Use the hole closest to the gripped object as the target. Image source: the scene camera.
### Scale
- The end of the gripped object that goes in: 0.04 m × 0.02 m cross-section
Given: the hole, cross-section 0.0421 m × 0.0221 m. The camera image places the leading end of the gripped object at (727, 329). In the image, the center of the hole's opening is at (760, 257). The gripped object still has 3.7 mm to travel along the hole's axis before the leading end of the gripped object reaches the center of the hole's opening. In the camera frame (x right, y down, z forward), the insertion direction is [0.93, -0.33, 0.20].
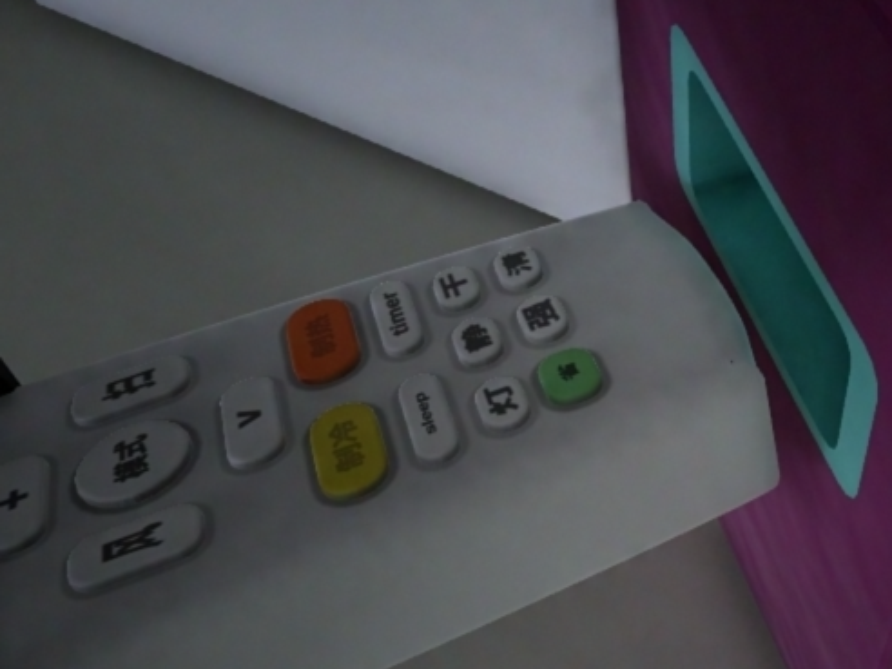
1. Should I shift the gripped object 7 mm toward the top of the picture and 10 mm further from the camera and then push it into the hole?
Not yet. That move goes the wrong way. Turn the gripped object 18.3 deg clockwise, as seen from its rear end. Shift the gripped object 7 mm toward the top of the picture and 10 mm nearer to the camera. Then guide it straight in.

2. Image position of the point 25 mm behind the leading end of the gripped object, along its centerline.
(526, 402)

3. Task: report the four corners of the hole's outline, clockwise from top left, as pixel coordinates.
(687, 58), (854, 348), (834, 460), (690, 189)

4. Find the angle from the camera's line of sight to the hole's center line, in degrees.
74.2

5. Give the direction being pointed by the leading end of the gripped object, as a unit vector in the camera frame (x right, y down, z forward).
[0.92, -0.34, 0.17]

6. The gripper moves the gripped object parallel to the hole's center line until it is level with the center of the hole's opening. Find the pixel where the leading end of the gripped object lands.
(756, 319)

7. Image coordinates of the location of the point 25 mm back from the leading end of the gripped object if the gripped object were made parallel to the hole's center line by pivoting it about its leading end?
(526, 399)
